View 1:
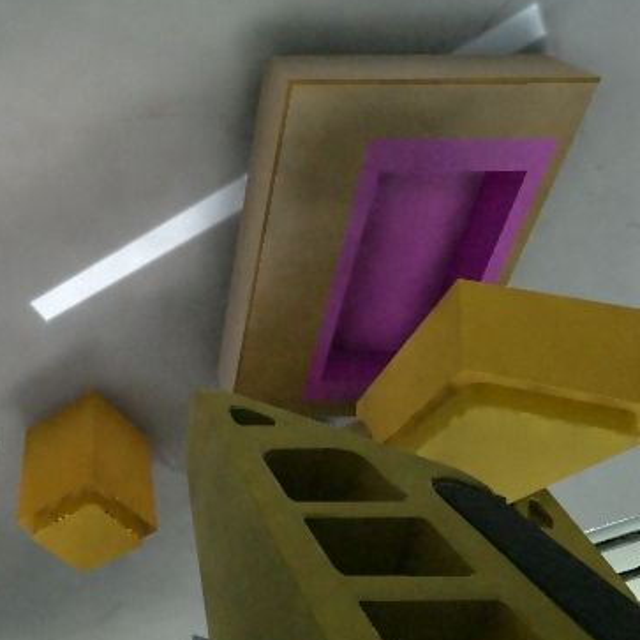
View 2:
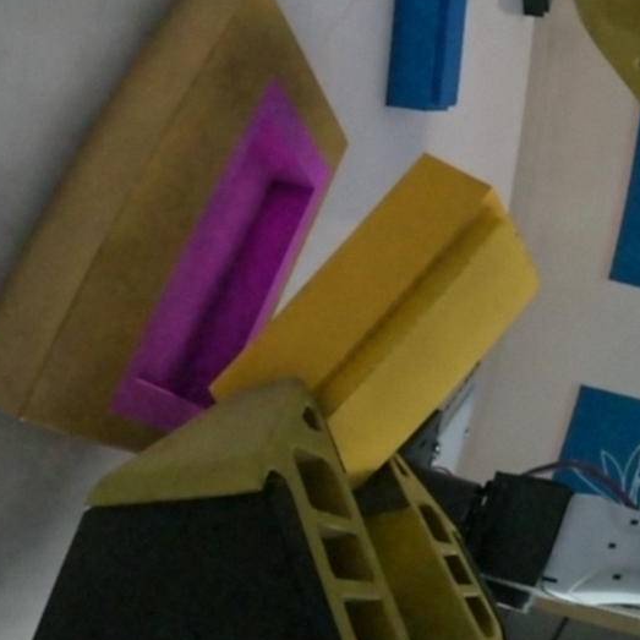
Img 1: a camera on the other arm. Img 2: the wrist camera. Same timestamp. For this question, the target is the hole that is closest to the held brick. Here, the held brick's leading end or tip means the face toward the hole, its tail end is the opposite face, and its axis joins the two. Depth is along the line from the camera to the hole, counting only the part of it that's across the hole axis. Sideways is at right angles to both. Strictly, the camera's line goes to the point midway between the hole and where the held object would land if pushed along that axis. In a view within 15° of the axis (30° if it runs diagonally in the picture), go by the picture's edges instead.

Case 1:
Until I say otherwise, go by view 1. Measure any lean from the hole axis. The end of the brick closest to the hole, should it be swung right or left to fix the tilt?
It should be swung left.

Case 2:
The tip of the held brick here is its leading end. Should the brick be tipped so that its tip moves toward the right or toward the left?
Its tip should move toward the left.

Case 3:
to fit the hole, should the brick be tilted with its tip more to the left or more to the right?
left

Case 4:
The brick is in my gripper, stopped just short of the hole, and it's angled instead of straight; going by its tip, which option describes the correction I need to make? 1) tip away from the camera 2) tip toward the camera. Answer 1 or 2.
1

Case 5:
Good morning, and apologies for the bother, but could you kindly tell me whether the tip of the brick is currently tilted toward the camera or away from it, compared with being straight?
Toward
